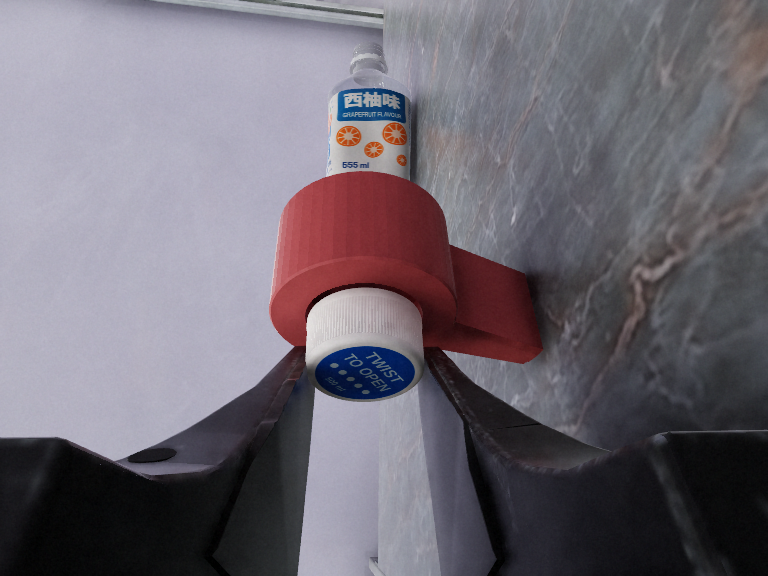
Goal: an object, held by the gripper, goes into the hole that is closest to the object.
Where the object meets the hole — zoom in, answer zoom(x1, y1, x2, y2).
zoom(270, 200, 510, 440)
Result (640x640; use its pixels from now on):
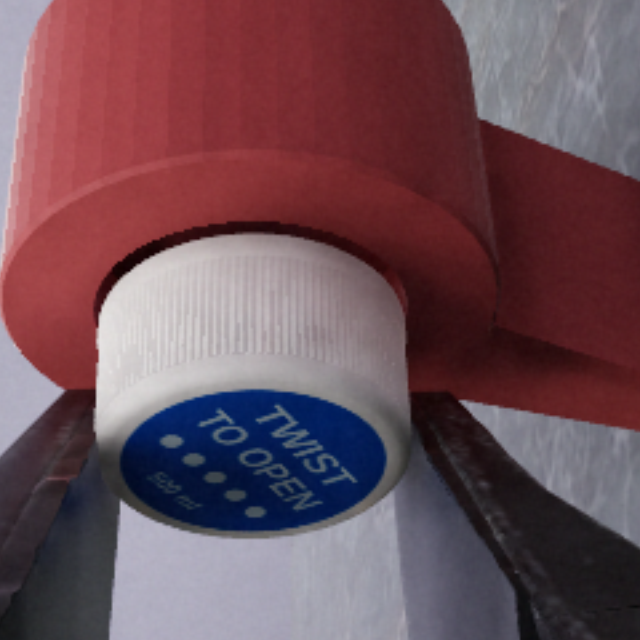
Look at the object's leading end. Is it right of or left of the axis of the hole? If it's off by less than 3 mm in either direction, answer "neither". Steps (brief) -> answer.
Leading end at (252, 332), hole at (251, 315)
Gap along the axis ≈ 2.0 mm
Pushed straight in, it lands at (252, 315)
Its miss has a component of 1.0 px right
Scale that way ≈ 9.84 px/mm
Offset = 1.0 / 9.84 = 0.1 mm
So: neither
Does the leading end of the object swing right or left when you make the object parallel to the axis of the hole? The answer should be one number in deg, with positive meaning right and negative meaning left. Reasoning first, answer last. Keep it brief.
Leading end at (252, 332)
10 mm back along its center line: (253, 415)
If it were straight, that would be at (253, 419)
The difference has a component of 0.1 px left
At about 10.39 px/mm, that's 0.1 / 10.39 = 0.0 mm
Its back end leans asin(0.0 / 10) = 0° that way
So: 0
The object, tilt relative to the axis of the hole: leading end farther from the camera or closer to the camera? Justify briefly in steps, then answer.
If it were straight, the object would be seen about 57° from end-on
It's seen about 53° from end-on
Its back end leans 57 - 53 = 4° closer to the camera, so its leading end points farther from the camera
So: farther
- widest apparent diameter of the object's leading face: 305 px
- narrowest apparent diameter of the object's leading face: 184 px
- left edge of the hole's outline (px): (94, 318)
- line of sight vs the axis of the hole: 57°
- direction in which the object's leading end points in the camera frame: [-0.03, -0.76, 0.65]
